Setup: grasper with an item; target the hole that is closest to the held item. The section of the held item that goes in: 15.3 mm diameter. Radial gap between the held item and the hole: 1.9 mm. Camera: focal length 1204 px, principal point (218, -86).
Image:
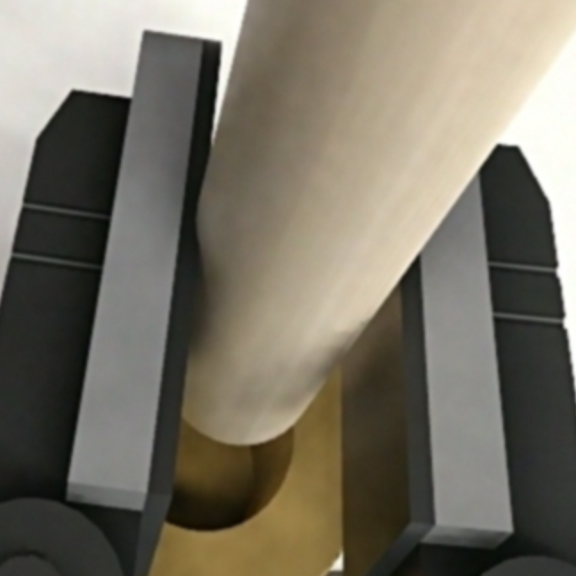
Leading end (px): (237, 367)
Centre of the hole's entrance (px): (202, 426)
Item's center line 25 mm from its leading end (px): (277, 280)
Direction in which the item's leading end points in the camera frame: [-0.12, 0.58, 0.80]
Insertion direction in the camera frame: [-0.22, 0.60, 0.77]
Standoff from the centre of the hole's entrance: 7.0 mm
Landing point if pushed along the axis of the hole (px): (221, 388)
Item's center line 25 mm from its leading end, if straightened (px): (308, 270)
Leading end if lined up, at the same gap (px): (217, 406)
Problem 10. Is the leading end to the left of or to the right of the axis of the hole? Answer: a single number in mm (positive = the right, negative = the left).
+2.0
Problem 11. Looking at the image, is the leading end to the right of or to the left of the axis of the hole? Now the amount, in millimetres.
2.0 mm right
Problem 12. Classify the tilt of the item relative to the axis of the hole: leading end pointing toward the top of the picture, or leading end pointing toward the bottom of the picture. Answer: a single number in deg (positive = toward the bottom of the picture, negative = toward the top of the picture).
-2.2
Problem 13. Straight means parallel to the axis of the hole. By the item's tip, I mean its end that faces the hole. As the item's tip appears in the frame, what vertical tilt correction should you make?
Tip tilted down
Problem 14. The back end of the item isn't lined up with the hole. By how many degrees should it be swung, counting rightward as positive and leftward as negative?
+6.0°
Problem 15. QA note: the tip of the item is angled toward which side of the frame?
Right
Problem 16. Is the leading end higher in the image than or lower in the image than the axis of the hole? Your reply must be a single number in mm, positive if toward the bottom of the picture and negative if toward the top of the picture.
-3.9
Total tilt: 6.4°
